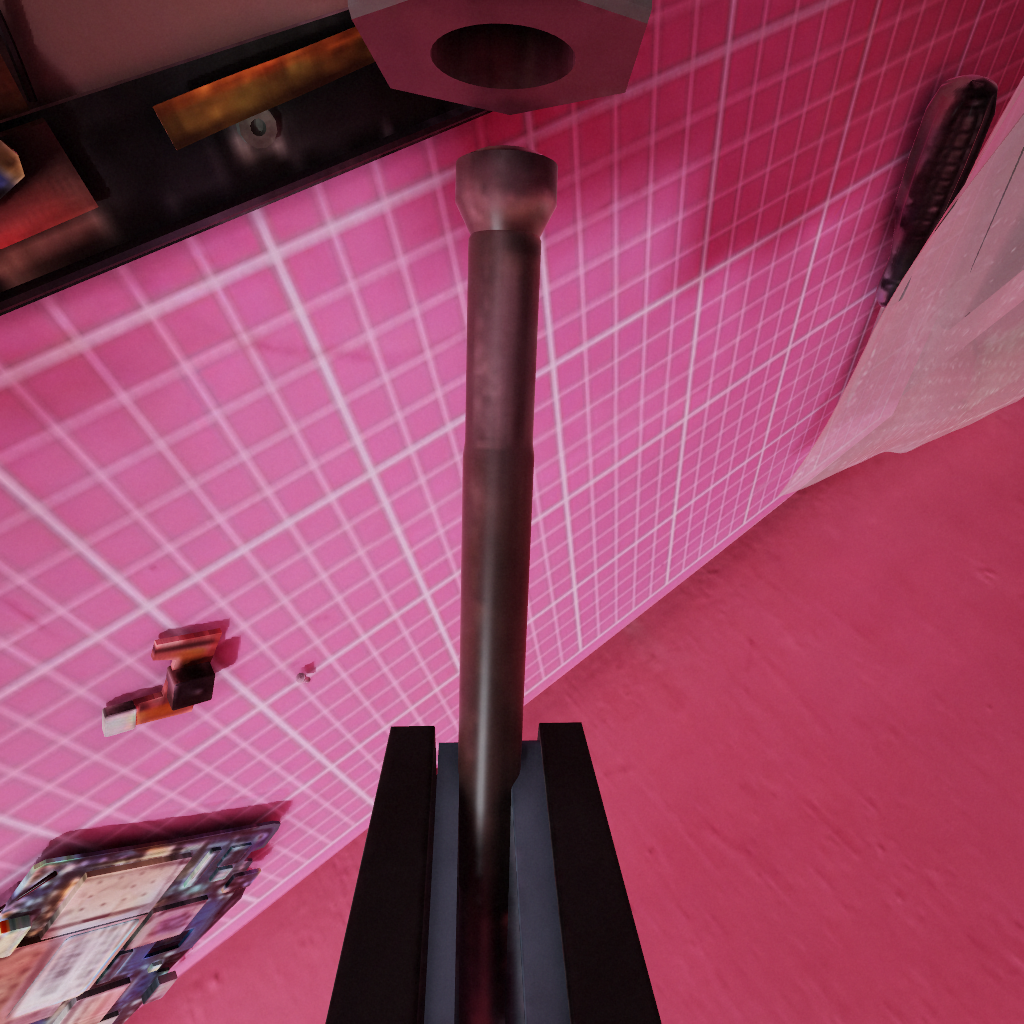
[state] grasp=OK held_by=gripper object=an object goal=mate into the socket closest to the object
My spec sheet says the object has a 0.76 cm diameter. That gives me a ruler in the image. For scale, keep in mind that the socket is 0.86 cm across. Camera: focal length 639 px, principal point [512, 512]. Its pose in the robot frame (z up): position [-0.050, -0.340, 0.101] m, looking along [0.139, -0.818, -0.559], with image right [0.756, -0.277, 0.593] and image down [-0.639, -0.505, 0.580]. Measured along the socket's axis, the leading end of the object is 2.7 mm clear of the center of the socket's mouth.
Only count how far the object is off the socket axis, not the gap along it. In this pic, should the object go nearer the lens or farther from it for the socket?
Nearer

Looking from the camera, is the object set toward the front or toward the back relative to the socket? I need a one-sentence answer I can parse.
It is set toward the back.

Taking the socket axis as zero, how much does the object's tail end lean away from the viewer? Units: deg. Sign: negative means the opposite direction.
-1

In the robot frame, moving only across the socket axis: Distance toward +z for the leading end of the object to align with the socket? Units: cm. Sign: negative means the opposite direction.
0.6

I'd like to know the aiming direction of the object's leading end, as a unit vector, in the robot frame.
[0.62, 0.67, -0.42]

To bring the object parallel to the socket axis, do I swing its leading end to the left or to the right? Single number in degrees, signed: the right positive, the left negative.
0

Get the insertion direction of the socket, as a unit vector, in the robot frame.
[0.61, 0.68, -0.41]

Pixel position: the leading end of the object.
[507, 156]

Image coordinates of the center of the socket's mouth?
[503, 59]

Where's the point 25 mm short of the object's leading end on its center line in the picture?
[497, 487]

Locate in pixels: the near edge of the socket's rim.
[503, 23]

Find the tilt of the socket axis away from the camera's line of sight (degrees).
69

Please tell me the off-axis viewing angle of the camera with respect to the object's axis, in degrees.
74

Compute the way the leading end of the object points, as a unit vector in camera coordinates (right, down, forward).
[0.03, -0.97, -0.23]

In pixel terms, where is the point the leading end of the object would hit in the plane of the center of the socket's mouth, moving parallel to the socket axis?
[508, 116]
